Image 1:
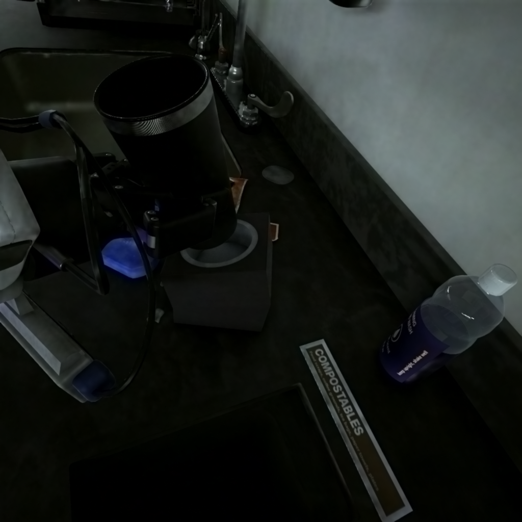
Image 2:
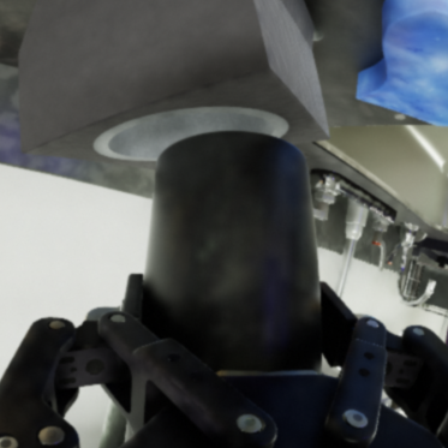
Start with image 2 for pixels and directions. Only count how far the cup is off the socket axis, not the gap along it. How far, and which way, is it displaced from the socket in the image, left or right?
16.8 mm right
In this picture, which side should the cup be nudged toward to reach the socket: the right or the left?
It should be nudged toward the left.
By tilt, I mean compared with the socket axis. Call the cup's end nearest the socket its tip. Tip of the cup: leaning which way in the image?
Right
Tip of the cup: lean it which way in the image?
Left
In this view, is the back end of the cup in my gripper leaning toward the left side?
Yes
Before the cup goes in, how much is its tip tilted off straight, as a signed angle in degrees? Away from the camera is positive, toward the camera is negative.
+14°
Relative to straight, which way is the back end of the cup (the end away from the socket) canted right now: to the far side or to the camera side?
Camera side
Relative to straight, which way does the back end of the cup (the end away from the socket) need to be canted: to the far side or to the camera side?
Far side
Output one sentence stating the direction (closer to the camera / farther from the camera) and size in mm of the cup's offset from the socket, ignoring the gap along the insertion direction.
The cup is 6.0 mm farther from the camera.
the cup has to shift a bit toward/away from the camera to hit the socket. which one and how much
toward, 6.0 mm
